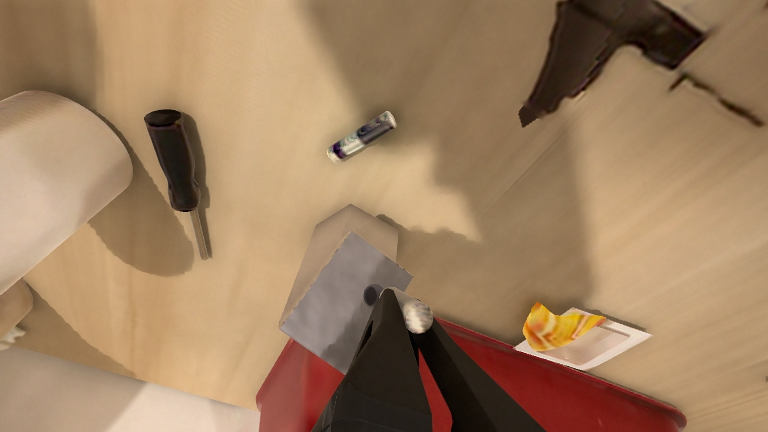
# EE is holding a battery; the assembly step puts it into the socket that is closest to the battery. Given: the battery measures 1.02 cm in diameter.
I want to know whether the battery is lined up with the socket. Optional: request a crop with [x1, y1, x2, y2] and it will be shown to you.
[330, 240, 430, 340]
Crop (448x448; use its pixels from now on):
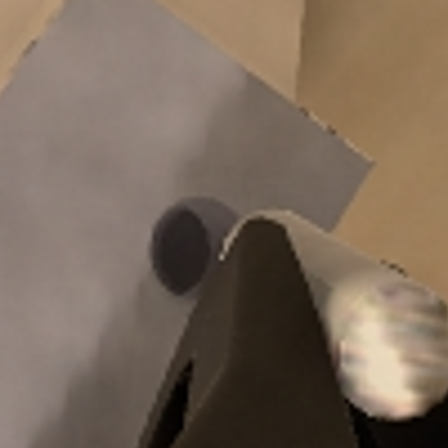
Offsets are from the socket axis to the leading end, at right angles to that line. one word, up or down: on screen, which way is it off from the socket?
down
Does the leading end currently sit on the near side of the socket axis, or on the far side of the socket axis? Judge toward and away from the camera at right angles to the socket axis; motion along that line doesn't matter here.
Far side
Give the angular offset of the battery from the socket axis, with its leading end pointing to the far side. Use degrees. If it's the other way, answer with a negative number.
4
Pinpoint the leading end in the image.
(267, 258)
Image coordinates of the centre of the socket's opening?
(199, 248)
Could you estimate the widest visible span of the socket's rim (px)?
106 px
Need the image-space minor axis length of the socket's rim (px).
98 px
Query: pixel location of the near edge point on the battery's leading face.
(218, 257)
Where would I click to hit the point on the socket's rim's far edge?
(249, 248)
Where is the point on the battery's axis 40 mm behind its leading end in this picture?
(384, 340)
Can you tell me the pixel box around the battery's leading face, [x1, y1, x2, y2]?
[219, 208, 315, 307]
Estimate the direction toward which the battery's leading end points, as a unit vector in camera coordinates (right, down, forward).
[-0.21, 0.07, 0.98]
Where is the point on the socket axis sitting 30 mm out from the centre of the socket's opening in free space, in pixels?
(282, 247)
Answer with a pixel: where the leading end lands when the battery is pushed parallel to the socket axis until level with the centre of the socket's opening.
(228, 257)
